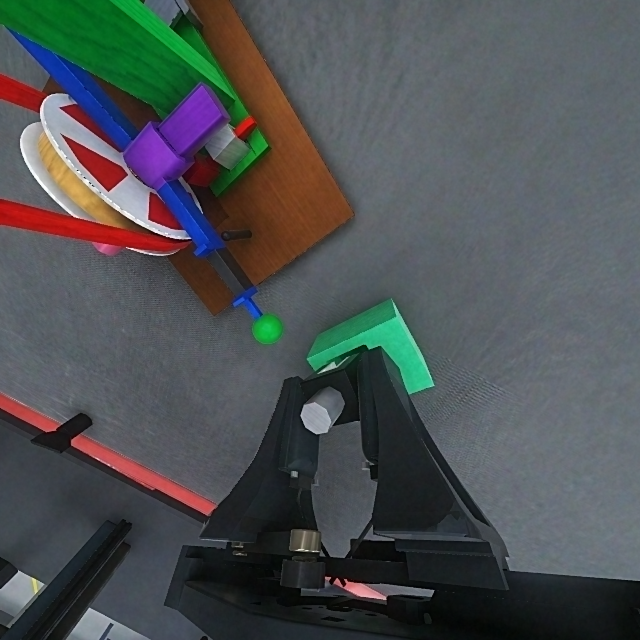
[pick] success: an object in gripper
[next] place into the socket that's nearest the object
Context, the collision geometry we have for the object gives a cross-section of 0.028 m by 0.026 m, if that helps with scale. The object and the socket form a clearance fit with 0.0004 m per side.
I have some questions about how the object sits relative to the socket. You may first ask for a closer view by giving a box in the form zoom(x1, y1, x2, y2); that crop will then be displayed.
zoom(260, 330, 450, 520)
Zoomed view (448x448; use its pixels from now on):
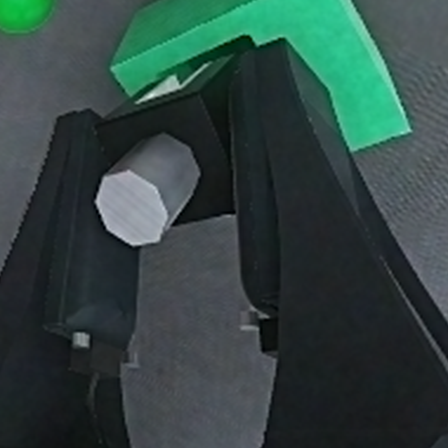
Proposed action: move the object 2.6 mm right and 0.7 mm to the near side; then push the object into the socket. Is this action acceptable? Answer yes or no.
No. Swing the object's rear end 15 degrees right and 10 degrees to the far side, pivoting on its leading end. Twist it 2 degrees counterclockwise, as seen from its rear end. Then make that move, and push it straight in.
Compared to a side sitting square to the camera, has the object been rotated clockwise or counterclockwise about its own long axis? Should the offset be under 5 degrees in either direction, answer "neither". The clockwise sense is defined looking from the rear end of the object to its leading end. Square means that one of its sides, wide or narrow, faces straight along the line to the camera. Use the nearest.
clockwise
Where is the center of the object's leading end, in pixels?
[211, 114]
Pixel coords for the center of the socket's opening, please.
[224, 94]
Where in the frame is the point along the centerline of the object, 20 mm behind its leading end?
[183, 147]
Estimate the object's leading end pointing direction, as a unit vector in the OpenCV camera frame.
[0.43, -0.15, 0.89]
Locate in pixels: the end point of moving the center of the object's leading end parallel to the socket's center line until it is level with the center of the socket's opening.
[214, 94]
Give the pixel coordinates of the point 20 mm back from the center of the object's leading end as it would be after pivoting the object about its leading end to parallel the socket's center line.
[204, 166]
